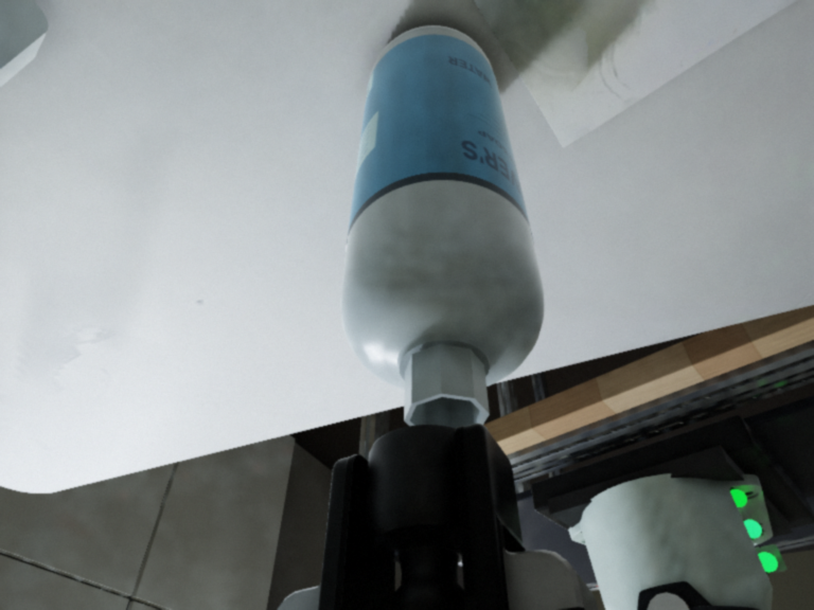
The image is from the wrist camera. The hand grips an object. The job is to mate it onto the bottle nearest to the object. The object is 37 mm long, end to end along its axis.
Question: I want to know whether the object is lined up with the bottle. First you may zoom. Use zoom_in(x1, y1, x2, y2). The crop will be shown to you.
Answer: zoom_in(220, 250, 580, 610)
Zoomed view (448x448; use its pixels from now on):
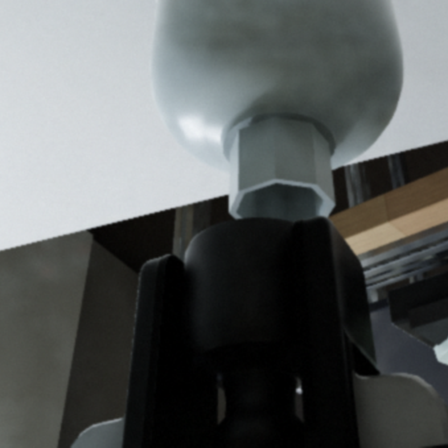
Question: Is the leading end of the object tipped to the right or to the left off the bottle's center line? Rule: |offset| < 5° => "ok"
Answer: ok
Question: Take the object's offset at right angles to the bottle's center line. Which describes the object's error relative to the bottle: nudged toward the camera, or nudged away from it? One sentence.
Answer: It's nudged toward the camera.
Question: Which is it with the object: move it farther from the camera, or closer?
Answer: Move it farther from the camera, 4.2 mm.
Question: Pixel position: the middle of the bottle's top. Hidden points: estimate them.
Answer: (281, 208)
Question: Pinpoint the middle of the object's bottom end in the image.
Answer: (256, 251)
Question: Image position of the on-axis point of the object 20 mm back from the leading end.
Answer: (259, 355)
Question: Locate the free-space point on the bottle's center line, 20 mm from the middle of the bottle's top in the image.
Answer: (285, 299)
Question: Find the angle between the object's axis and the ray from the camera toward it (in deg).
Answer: 62
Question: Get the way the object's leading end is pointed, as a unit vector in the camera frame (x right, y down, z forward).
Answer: [0.00, -0.73, 0.69]
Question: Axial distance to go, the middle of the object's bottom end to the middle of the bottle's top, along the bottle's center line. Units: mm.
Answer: 12.2 mm
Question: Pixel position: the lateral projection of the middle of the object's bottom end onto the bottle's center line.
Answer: (284, 261)
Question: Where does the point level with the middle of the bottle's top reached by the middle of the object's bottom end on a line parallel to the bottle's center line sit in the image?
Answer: (255, 198)
